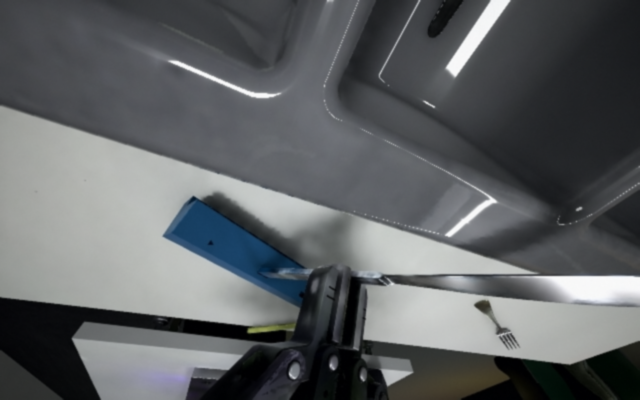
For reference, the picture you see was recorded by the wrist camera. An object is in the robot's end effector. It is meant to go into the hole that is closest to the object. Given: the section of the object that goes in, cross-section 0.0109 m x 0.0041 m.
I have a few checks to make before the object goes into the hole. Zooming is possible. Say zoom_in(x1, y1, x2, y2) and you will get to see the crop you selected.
zoom_in(220, 230, 320, 330)
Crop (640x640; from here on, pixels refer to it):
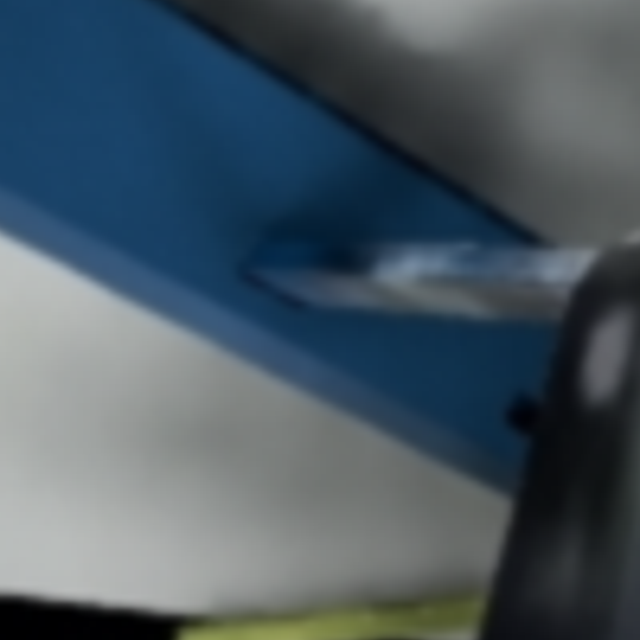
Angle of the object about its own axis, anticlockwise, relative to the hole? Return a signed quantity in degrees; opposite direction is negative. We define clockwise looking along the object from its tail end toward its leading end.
-1
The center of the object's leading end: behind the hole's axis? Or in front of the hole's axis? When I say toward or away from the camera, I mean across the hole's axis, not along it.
in front
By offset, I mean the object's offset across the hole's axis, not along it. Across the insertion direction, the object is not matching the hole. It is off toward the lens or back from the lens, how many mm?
Toward the lens, 1.7 mm.
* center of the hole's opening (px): (278, 274)
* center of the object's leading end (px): (273, 272)
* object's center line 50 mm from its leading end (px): (517, 282)
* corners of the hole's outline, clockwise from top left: (252, 237), (319, 275), (303, 311), (234, 273)
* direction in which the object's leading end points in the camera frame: [-0.70, 0.20, 0.68]
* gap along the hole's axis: 1.7 mm
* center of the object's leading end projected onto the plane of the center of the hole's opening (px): (266, 271)
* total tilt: 1°
